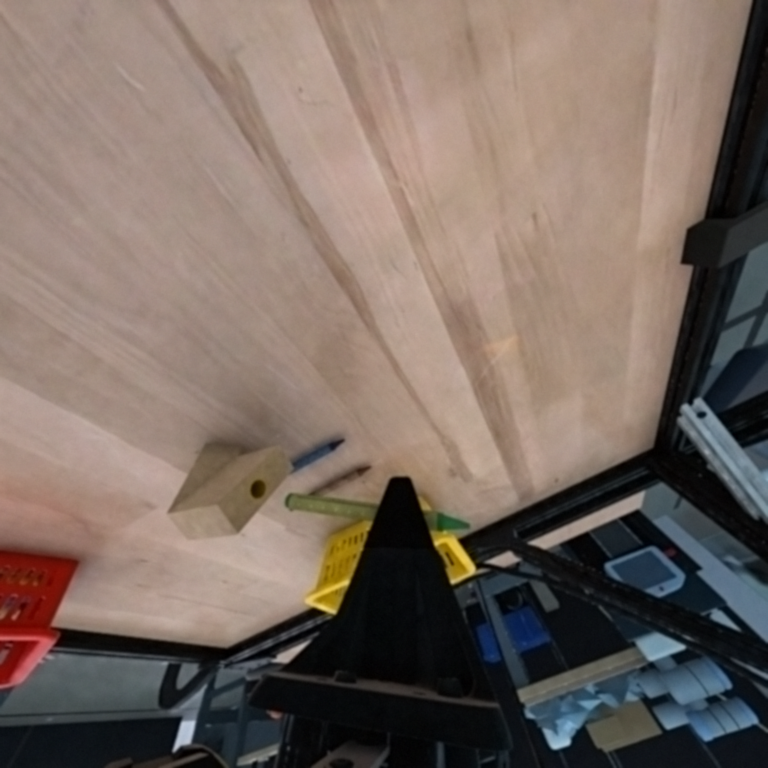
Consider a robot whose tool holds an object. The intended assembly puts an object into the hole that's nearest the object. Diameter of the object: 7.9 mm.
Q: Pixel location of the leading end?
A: [288, 500]
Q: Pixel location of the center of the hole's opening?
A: [258, 489]
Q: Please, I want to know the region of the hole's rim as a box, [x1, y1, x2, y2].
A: [250, 479, 265, 498]
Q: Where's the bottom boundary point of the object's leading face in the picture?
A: [287, 508]
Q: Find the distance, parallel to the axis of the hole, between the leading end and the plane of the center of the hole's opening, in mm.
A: 29.1 mm
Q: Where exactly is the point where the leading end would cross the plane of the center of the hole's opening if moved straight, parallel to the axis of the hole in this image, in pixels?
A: [251, 506]
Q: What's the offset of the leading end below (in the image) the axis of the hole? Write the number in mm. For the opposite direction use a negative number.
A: 8.9
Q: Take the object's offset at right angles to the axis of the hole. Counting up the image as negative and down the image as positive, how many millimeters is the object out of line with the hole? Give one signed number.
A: +8.9 mm
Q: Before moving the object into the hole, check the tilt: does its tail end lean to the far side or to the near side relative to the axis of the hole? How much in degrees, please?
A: far side, 9 degrees
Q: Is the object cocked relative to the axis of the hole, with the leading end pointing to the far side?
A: no
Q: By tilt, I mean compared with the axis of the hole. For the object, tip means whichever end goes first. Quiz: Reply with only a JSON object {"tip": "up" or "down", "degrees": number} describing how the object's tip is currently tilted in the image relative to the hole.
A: {"tip": "up", "degrees": 14}
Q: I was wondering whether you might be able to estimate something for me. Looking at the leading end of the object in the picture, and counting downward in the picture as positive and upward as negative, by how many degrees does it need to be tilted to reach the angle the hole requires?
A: +14°
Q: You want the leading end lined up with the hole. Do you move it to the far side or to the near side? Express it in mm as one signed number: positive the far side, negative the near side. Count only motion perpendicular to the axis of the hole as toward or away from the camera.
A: 4.7
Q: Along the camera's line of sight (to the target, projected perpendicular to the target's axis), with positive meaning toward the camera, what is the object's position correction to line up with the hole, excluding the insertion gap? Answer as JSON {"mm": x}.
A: {"mm": -4.7}
